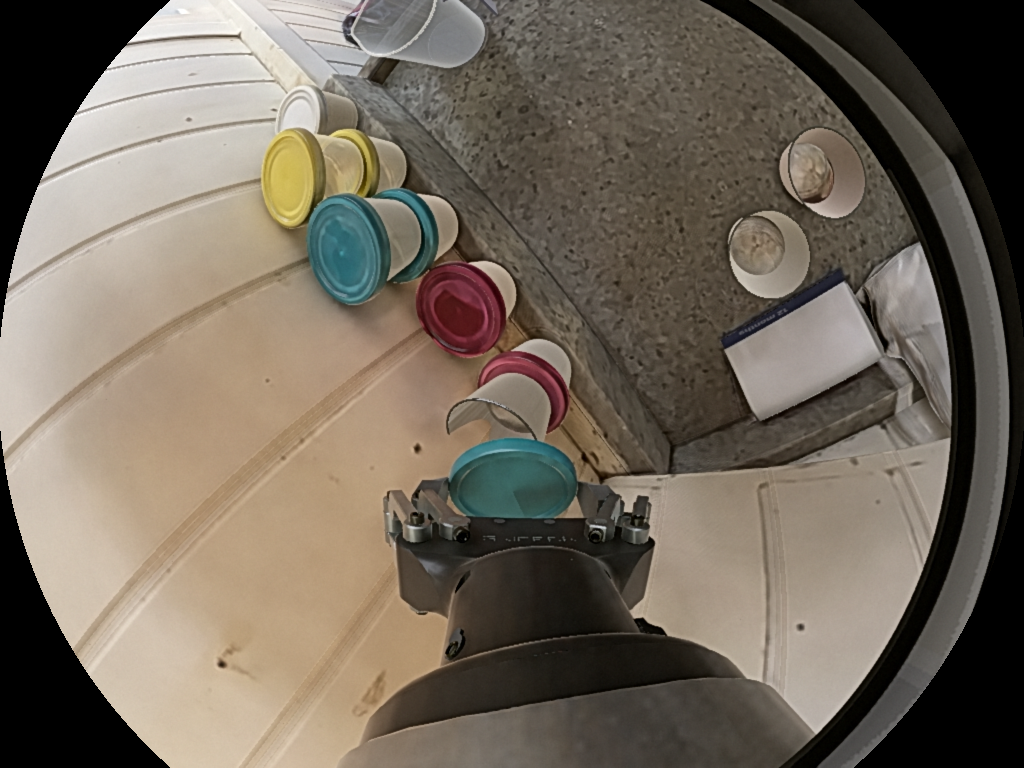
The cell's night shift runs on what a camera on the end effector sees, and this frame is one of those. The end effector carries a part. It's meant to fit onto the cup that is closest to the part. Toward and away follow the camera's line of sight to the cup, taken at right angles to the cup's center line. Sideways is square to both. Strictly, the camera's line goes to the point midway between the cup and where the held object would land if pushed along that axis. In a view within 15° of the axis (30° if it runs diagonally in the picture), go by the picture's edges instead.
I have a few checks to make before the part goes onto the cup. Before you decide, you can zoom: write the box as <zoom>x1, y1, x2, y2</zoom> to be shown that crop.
<zoom>410, 330, 710, 630</zoom>
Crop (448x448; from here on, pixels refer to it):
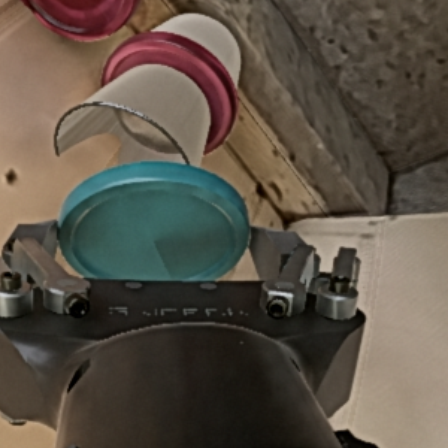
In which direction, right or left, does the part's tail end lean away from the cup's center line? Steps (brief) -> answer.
Leading end at (153, 229)
10 mm back along its center line: (154, 248)
If it were straight, that would be at (144, 246)
The difference has a component of 9.3 px right
At about 2.42 px/mm, that's 9.3 / 2.42 = 3.8 mm
Its tail end leans asin(3.8 / 10) = 22° that way, so its leading end points left
Answer: right
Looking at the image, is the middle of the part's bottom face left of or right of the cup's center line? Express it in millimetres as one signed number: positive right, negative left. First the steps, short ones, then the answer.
Leading end at (153, 229), cup at (120, 168)
Gap along the axis ≈ 32.4 mm
Pushed straight on, it lands at (180, 180)
Its miss has a component of 57.4 px right
Scale that way ≈ 2.1 px/mm
Offset = 57.4 / 2.1 = 27.3 mm
Answer: 27.3
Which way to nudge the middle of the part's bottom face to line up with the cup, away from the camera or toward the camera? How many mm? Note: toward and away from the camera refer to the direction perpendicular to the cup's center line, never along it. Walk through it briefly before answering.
Leading end at (153, 229), cup at (120, 168)
Gap along the axis ≈ 32.4 mm
Pushed straight on, it lands at (180, 180)
Its miss has a component of 21.5 px toward the camera
Scale that way ≈ 1.38 px/mm
Offset = 21.5 / 1.38 = 15.6 mm
Answer: away, 15.6 mm
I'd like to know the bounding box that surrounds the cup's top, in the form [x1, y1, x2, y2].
[53, 103, 194, 225]
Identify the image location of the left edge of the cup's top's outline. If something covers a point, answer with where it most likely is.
(54, 127)
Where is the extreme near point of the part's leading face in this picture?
(191, 165)
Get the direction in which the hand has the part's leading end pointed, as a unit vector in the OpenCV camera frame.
[-0.02, -0.57, 0.82]
